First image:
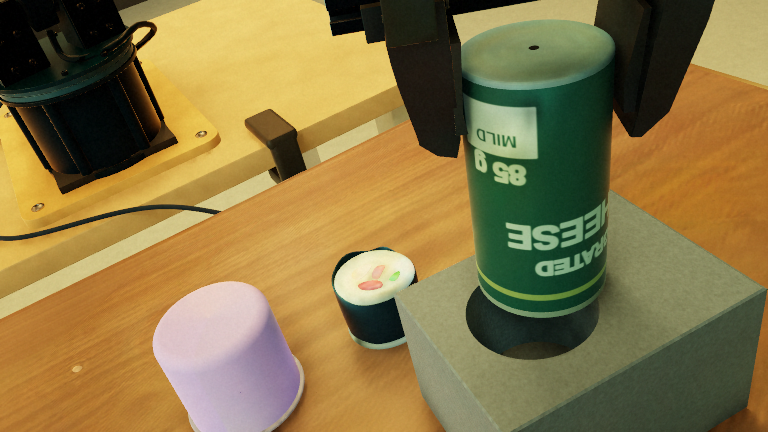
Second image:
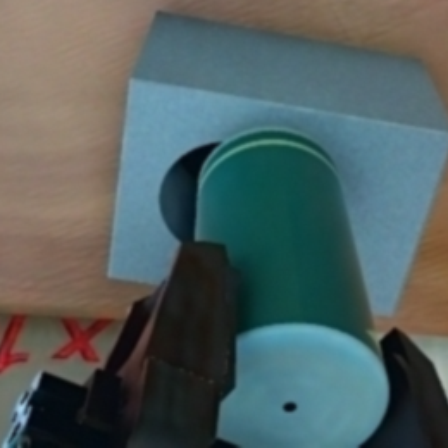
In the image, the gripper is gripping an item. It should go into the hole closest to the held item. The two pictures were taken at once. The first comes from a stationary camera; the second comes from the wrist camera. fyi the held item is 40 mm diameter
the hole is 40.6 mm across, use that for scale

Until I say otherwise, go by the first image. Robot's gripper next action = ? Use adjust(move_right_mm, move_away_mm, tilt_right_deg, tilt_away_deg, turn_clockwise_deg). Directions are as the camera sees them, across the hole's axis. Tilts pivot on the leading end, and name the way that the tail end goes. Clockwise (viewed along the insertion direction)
adjust(-4.1, -12.7, -3, -1, 0)
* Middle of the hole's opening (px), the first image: [530, 308]
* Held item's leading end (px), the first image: [540, 274]
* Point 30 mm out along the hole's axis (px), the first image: [522, 234]
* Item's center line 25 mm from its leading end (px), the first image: [538, 212]
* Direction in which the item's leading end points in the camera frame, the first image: [0.16, 0.80, 0.58]
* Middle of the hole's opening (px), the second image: [229, 203]
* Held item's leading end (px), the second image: [269, 187]
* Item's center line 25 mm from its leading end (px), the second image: [274, 241]
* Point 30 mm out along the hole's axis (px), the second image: [224, 268]
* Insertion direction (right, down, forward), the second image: [-0.03, -0.47, 0.88]
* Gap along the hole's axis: 2 mm
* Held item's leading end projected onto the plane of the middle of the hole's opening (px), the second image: [269, 183]
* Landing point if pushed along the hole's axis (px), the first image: [540, 279]
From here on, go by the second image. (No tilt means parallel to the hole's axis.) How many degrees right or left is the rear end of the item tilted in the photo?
2° right.
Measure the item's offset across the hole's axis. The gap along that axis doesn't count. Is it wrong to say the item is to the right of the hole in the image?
No
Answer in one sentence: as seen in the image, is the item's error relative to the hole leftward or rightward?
Its error is rightward.
